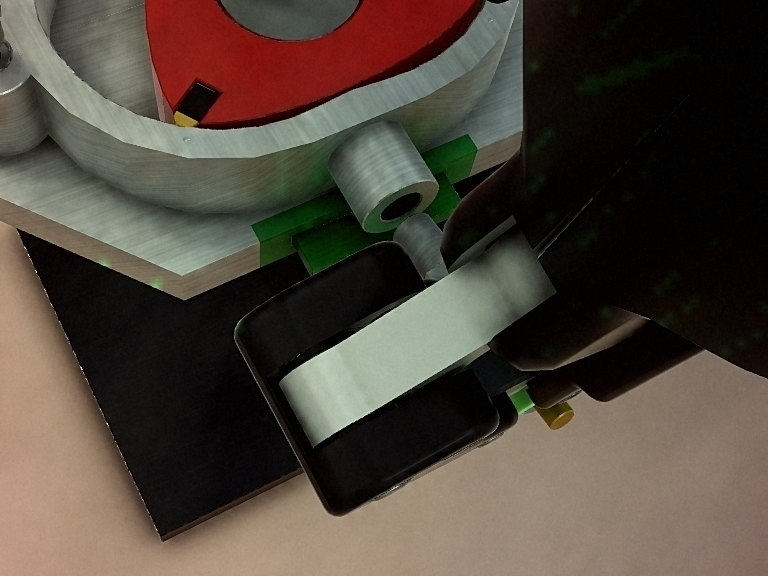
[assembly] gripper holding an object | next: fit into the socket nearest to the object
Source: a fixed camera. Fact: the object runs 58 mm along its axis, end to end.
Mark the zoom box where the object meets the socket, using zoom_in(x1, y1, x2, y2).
zoom_in(340, 180, 480, 320)
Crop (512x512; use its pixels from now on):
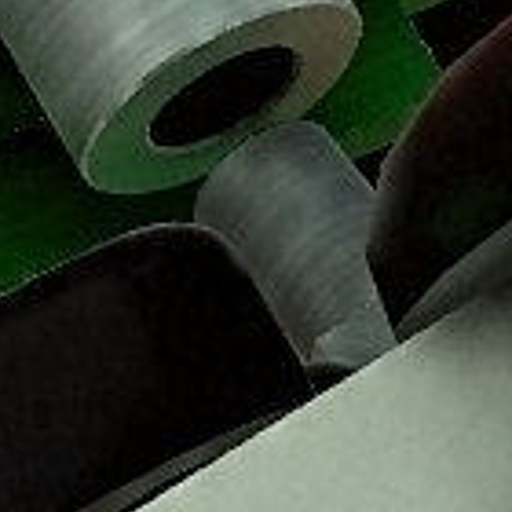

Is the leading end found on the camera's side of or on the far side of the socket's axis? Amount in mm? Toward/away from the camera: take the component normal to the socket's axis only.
far side, 0.1 mm

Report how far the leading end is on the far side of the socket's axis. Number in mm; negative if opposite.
0.1

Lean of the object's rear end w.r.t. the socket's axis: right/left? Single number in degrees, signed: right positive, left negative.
6.5

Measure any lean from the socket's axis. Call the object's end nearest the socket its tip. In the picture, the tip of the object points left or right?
left

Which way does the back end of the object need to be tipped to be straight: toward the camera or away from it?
The back end needs to be tipped away from the camera.

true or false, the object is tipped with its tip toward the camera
false
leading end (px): (259, 176)
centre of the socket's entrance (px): (223, 99)
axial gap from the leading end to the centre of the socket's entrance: 5.6 mm
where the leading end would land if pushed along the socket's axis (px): (216, 104)
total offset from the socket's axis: 0.5 mm
